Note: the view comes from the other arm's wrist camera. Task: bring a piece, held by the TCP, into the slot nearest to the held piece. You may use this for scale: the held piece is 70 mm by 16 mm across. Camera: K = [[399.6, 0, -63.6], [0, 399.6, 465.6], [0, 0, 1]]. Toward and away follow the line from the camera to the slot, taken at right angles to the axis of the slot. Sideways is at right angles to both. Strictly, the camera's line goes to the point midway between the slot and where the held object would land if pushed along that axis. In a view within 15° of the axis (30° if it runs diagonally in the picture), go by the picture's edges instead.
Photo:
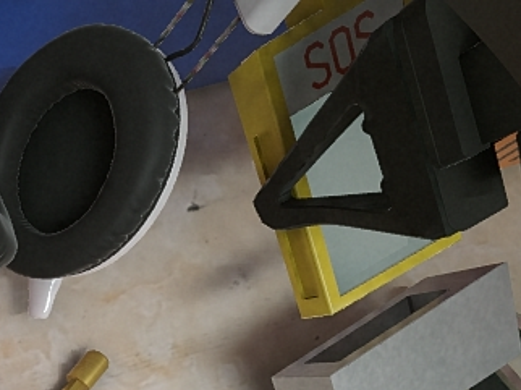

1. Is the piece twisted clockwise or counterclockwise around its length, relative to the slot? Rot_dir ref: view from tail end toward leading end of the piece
Clockwise

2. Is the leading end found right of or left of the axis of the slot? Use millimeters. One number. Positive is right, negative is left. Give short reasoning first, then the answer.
Leading end at [378, 281], slot at [374, 327]
Gap along the axis ≈ 23.3 mm
Pushed straight in, it lands at [388, 323]
Its miss has a component of 14.6 px right
Scale that way ≈ 2.95 px/mm
Offset = 14.6 / 2.95 = 4.9 mm
Answer: 4.9

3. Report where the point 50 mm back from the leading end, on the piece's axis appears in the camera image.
[353, 181]

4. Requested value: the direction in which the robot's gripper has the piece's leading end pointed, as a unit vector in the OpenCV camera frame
[0.50, 0.83, 0.24]

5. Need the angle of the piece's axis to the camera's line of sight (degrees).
75°

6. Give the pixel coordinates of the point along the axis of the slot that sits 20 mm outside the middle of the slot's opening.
[365, 291]

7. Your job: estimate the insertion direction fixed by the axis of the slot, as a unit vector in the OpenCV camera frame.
[0.51, 0.82, 0.25]

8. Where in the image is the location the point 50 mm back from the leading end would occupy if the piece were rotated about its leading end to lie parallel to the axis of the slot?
[353, 181]
